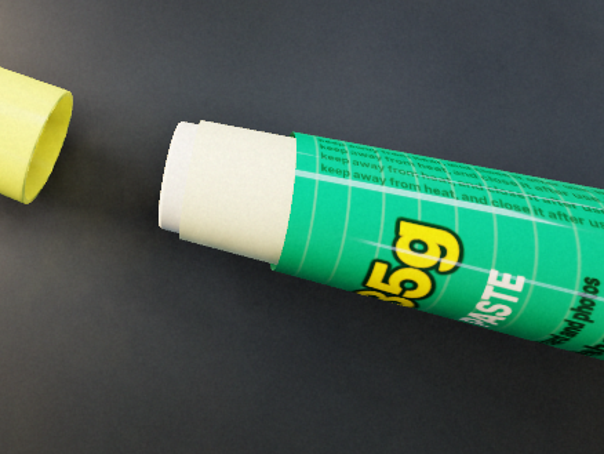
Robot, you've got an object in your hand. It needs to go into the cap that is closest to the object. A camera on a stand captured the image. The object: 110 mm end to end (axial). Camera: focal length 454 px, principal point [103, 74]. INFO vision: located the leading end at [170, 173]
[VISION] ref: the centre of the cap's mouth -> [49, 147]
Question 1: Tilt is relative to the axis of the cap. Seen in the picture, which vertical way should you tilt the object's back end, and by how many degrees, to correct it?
Down, 7°
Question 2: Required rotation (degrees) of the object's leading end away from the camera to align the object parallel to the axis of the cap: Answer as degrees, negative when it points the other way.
-9
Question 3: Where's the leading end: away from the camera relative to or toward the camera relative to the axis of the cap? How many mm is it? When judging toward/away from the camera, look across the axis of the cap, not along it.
Toward, 6 mm
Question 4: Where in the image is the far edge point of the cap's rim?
[60, 149]
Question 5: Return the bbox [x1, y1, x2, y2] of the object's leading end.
[157, 121, 181, 227]
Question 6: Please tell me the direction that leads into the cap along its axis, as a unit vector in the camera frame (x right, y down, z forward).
[-0.93, -0.32, 0.16]
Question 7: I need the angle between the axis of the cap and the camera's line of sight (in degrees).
78°
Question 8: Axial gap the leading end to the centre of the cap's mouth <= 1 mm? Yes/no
No
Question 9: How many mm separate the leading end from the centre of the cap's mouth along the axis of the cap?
30 mm
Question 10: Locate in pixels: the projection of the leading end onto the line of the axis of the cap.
[163, 190]
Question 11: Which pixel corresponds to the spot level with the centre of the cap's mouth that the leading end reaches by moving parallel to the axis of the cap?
[50, 129]
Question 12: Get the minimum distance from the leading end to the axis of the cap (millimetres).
8 mm
